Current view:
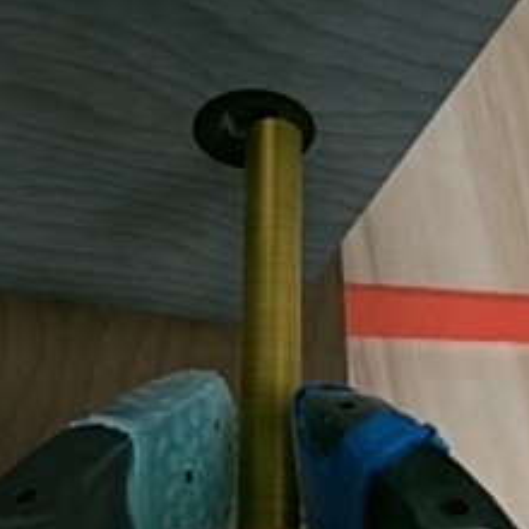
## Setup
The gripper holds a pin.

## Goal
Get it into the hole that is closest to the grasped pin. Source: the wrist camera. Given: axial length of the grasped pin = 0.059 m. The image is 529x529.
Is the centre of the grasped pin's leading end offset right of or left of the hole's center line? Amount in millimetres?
Right, 2.7 mm
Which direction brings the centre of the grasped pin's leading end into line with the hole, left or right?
Left
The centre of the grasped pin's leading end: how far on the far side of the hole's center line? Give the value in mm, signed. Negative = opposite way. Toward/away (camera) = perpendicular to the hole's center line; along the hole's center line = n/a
-0.8
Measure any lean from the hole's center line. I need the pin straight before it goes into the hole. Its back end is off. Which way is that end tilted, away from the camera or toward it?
Away from the camera.
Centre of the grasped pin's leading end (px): (273,132)
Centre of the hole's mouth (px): (254,130)
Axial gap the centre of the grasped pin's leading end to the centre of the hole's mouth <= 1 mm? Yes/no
Yes
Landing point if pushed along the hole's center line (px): (273,128)
